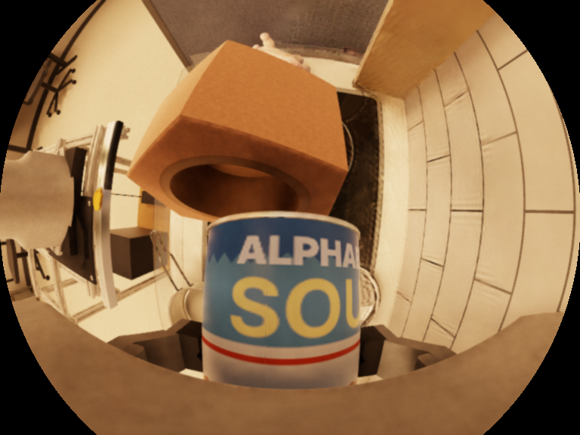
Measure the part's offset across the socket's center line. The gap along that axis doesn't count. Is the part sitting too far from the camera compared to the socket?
No

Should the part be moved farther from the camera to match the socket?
Yes

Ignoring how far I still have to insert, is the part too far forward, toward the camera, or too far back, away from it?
It's too far forward.

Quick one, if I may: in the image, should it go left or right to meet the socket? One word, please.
left

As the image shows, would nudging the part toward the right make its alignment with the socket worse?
Yes

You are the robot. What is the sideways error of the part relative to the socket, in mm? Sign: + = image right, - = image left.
+25.8 mm

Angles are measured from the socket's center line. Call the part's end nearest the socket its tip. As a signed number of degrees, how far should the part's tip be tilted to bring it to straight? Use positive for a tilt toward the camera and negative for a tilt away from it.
+2°

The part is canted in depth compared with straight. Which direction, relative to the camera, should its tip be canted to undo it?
Toward the camera

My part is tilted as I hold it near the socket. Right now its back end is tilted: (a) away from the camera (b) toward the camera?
b
